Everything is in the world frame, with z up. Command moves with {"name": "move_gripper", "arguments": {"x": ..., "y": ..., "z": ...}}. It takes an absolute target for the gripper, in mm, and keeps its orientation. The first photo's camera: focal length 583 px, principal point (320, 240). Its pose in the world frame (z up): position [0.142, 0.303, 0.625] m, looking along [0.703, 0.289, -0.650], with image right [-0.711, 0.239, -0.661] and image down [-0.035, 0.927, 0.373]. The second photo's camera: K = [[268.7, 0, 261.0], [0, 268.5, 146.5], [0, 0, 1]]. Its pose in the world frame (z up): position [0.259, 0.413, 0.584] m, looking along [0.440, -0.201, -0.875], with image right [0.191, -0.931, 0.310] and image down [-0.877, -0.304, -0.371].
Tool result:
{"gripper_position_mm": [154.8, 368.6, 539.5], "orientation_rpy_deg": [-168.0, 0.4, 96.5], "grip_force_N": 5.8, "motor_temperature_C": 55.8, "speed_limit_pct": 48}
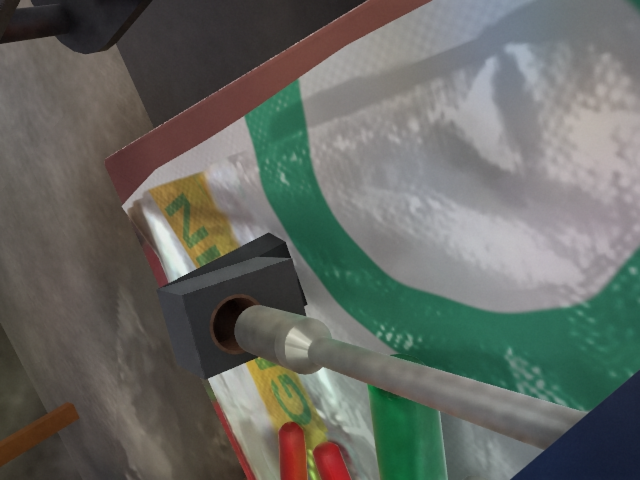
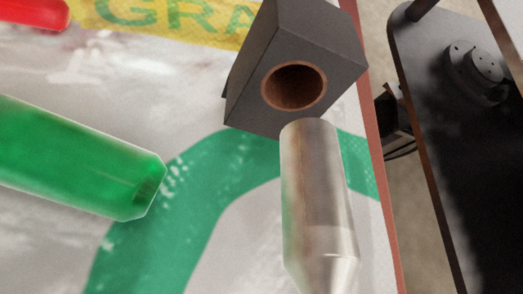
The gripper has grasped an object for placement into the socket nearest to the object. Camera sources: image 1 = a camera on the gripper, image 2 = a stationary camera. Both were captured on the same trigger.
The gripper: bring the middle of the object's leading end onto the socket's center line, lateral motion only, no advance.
{"name": "move_gripper", "arguments": {"x": 154.1, "y": 370.6, "z": 537.4}}
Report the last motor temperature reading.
55.8 C
